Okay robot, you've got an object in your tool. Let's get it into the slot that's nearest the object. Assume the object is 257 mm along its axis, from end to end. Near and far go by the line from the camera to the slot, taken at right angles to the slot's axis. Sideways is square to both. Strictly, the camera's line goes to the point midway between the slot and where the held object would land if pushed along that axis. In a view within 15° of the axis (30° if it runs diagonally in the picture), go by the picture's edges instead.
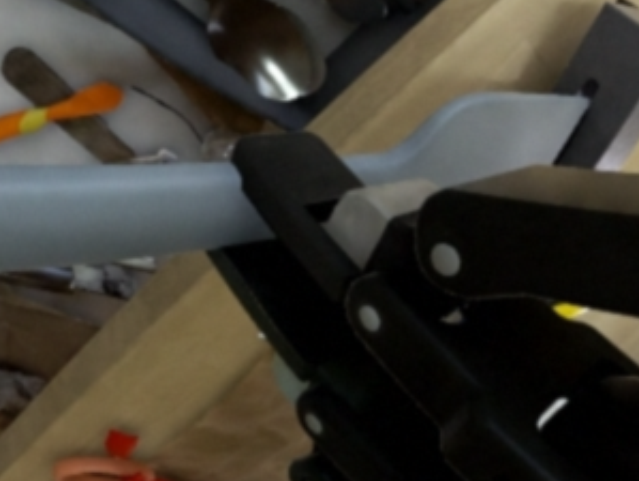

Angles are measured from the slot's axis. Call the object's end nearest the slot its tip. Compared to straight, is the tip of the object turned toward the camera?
Yes

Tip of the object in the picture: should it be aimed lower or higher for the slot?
higher

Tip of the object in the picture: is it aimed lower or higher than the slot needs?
lower

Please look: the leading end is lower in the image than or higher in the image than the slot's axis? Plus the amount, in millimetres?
Lower, 3.2 mm
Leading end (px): (551, 161)
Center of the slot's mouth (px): (550, 151)
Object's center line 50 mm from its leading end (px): (458, 177)
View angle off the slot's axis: 27.8 deg
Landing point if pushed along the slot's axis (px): (554, 160)
